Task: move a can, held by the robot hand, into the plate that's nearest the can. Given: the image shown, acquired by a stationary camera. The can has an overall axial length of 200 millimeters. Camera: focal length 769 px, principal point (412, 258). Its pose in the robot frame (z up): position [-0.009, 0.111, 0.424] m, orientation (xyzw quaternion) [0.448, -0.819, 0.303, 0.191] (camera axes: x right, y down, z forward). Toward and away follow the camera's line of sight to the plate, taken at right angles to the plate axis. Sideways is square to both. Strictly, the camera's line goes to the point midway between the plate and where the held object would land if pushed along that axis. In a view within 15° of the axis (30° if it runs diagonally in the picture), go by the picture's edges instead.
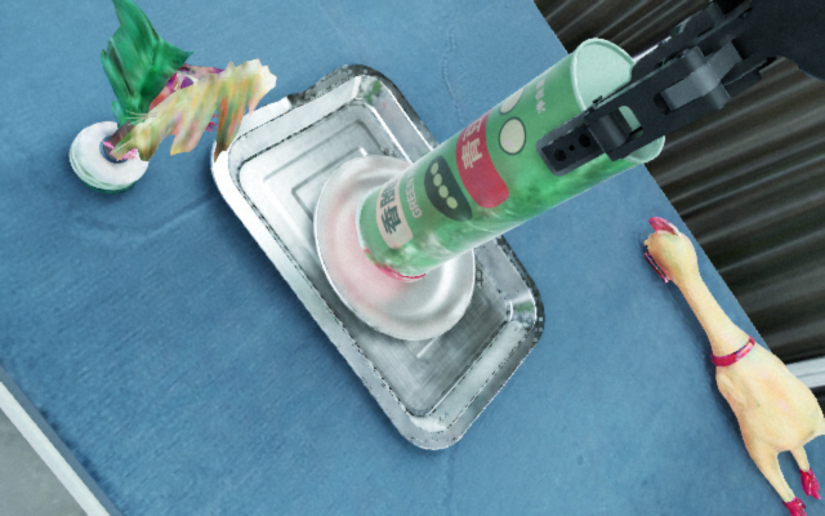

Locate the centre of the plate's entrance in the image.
(400, 244)

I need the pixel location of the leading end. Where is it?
(396, 233)

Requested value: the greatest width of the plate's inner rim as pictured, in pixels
189

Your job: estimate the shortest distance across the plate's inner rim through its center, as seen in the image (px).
141

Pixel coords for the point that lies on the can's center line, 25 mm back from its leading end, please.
(417, 221)

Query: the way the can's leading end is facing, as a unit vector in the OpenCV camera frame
[-0.59, 0.32, 0.74]

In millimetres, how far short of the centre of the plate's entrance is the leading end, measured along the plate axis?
3.4 mm

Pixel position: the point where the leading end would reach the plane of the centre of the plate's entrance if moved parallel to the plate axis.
(394, 235)

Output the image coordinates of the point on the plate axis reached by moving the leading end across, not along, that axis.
(403, 242)

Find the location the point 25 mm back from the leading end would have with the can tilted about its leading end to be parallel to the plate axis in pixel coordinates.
(417, 221)

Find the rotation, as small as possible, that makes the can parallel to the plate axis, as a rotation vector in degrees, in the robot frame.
[0, 0, 0]

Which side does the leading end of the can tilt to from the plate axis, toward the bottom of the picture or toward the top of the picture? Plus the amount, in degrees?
0°

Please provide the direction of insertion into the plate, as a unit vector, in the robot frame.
[0.00, 0.00, -1.00]

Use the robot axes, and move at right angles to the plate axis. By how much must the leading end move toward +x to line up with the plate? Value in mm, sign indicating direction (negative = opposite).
-7.5
